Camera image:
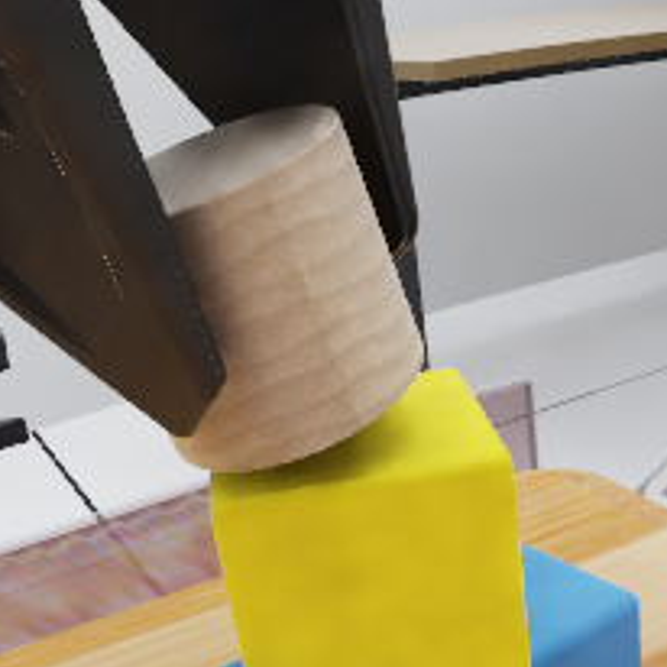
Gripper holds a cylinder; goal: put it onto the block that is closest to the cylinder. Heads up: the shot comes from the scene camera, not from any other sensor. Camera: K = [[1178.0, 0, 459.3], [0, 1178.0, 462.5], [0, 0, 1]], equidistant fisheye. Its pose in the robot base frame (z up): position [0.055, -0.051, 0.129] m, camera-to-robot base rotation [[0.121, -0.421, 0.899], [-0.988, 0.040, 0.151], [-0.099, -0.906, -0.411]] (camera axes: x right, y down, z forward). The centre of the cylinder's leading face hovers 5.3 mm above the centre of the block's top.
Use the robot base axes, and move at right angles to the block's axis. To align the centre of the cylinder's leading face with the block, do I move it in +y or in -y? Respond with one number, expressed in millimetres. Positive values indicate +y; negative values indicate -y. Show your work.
Move right ≈ 4.9 mm, along [0.28, -0.96, 0.00]
Move away from the camera ≈ 0.9 mm, along [0.96, 0.28, 0.00]
y: 4.9 × -0.96 + 0.9 × 0.28 = -4.5 mm
=> -4.5

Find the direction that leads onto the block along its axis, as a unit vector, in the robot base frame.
[0.00, 0.00, -1.00]

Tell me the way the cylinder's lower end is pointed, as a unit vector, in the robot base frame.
[0.16, -0.18, -0.97]

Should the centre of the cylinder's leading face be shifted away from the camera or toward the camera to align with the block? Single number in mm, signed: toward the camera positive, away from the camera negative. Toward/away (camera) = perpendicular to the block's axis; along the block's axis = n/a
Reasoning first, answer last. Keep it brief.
Lower end at (297, 393), block at (345, 426)
Gap along the axis ≈ 5.3 mm
Pushed straight on, it lands at (304, 436)
Its miss has a component of 2.8 px toward the camera
Scale that way ≈ 3.21 px/mm
Offset = 2.8 / 3.21 = 0.9 mm
=> -0.9

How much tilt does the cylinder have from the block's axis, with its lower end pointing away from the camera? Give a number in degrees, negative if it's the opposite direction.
+6
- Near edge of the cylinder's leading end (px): (308, 456)
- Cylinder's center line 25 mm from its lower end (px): (214, 197)
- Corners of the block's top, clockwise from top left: (206, 405), (458, 363), (515, 453), (206, 507)
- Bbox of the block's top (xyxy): [206, 363, 515, 507]
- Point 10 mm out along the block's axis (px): (334, 345)
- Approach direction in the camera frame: [0.10, 0.91, 0.41]
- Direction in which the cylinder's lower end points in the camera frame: [0.30, 0.80, 0.51]
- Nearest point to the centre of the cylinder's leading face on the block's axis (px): (339, 384)
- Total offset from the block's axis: 5.0 mm
